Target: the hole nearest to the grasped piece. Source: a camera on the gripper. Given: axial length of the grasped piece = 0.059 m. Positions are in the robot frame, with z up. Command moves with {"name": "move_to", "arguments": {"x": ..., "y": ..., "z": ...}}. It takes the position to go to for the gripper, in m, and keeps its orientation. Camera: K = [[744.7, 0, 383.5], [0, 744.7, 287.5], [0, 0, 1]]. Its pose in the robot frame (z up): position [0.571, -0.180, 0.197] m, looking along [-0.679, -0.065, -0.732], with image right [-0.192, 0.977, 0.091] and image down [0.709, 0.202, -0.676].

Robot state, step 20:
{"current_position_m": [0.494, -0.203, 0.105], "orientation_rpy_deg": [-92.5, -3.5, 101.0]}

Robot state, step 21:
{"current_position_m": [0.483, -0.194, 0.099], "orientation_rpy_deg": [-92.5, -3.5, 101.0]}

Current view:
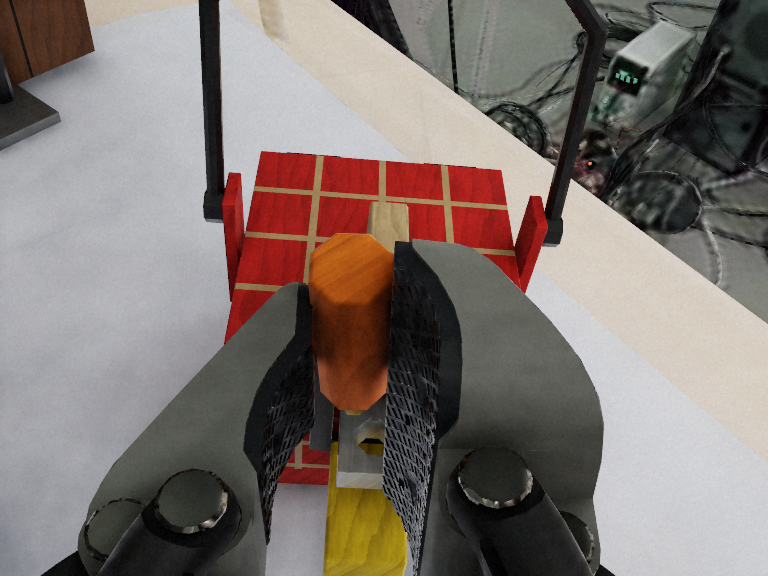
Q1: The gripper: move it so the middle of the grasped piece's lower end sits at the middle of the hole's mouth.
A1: {"name": "move_to", "arguments": {"x": 0.484, "y": -0.189, "z": 0.090}}
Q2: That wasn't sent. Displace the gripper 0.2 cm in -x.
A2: {"name": "move_to", "arguments": {"x": 0.481, "y": -0.194, "z": 0.099}}
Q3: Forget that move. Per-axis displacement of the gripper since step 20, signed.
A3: [-0.011, 0.009, -0.006]
